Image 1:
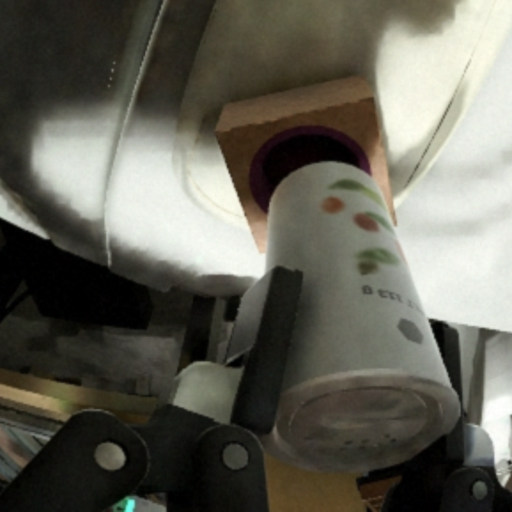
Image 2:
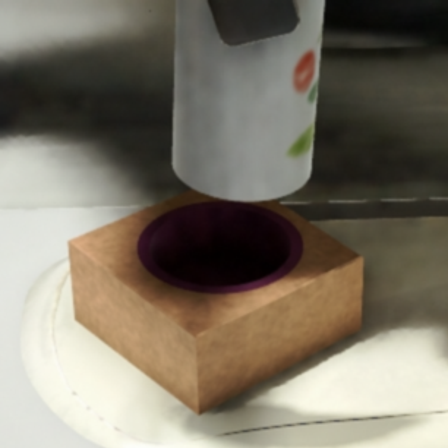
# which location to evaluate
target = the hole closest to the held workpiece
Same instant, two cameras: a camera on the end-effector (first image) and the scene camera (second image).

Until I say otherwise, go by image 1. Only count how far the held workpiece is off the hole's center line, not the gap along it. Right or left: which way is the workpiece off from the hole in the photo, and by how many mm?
Right, 5.4 mm
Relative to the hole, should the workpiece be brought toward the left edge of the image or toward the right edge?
It should be brought toward the left edge.
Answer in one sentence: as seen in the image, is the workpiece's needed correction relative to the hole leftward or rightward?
Its needed correction is leftward.
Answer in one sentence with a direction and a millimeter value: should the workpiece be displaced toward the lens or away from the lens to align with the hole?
It should be displaced 4.9 mm away from the lens.
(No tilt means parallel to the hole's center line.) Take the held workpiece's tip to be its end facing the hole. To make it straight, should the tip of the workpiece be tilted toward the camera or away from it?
The tip should be tilted 3° toward the camera.
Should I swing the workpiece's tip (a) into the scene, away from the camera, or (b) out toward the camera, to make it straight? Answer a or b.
b
